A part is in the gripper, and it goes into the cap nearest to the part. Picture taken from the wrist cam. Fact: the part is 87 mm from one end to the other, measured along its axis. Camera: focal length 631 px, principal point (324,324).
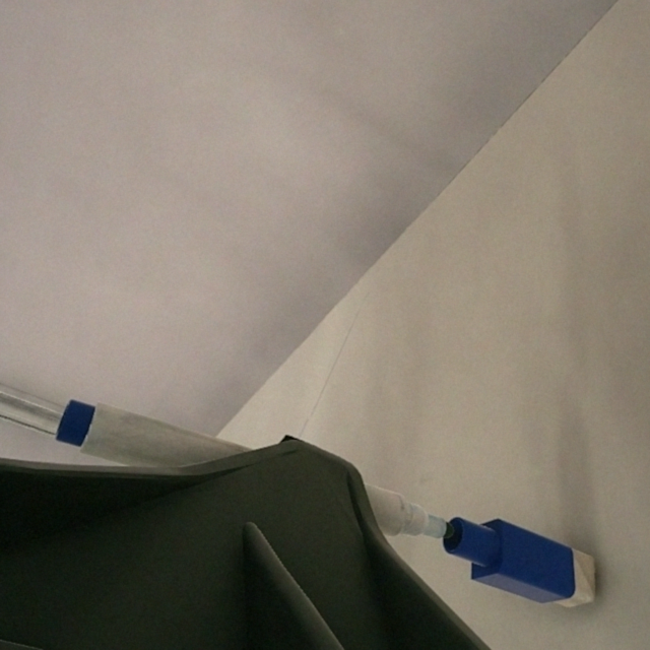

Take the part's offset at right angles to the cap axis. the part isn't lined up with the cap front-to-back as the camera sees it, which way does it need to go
back, away from the camera

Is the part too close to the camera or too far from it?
Too close

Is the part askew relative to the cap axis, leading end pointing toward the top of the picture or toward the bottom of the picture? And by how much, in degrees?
up, 3 degrees

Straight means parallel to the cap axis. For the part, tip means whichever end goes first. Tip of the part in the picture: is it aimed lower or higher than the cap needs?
higher

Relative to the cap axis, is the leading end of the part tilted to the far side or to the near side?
far side

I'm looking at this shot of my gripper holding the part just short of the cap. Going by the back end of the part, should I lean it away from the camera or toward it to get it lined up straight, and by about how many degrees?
Away from the camera, 4°

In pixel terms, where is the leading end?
(452,531)

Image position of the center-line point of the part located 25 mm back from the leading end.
(359,504)

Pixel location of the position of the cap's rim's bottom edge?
(448,550)

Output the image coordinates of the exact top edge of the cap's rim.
(457,519)

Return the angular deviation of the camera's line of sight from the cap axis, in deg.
56 degrees

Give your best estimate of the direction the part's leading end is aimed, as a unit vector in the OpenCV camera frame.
[0.86, 0.35, 0.37]

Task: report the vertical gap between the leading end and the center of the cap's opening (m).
0.0059 m

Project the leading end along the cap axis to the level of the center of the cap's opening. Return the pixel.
(473,539)

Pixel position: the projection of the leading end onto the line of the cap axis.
(432,527)
